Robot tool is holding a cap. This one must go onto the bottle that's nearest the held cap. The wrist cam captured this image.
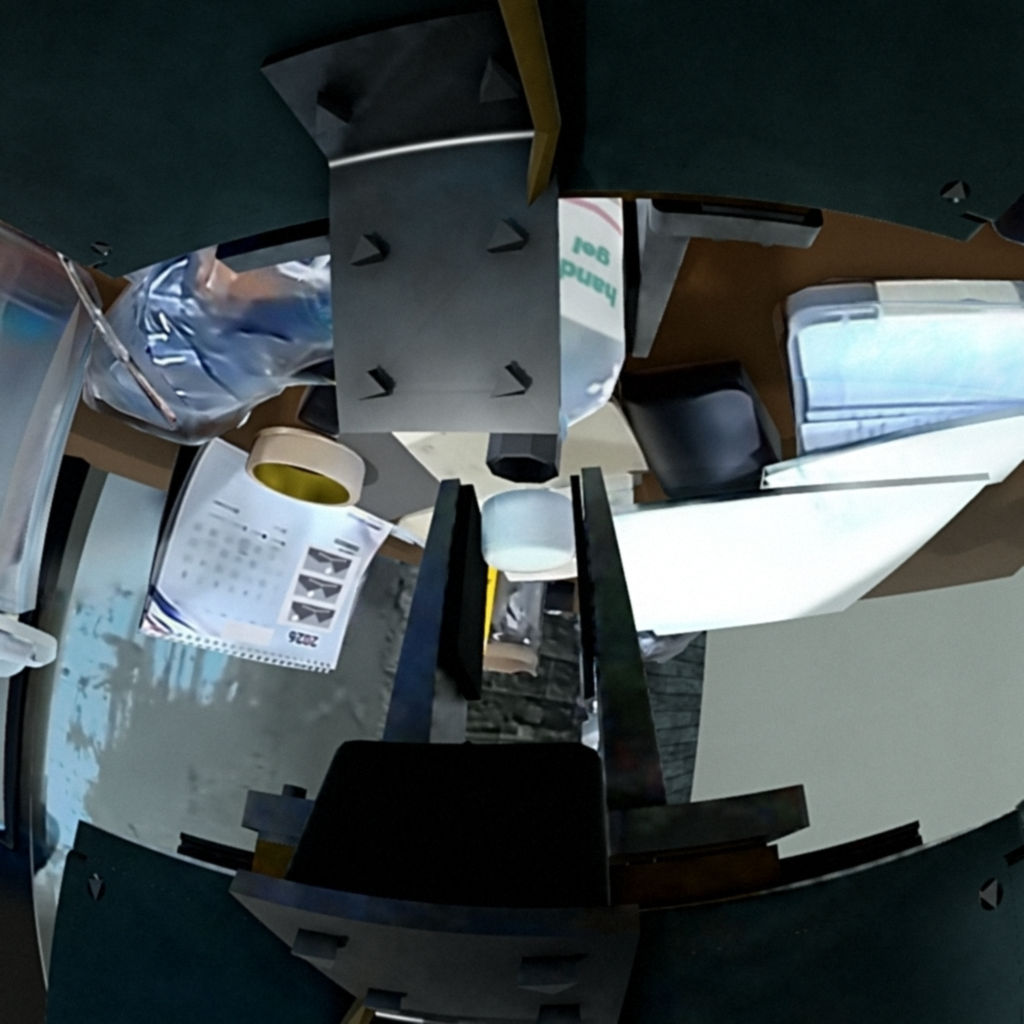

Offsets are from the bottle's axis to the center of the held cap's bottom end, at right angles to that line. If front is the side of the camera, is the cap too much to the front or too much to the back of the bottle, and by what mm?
Too much to the back, 7.0 mm.

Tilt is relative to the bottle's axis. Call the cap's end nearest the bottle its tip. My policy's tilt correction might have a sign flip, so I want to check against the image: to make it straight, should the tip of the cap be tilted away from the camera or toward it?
The tip should be tilted toward the camera.

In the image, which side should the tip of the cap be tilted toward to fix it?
Right

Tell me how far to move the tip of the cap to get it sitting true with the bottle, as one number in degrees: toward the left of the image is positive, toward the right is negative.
-7°

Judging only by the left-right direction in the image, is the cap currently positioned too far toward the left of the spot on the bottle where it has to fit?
No

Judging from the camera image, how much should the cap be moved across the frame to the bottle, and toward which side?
2.1 mm toward the left
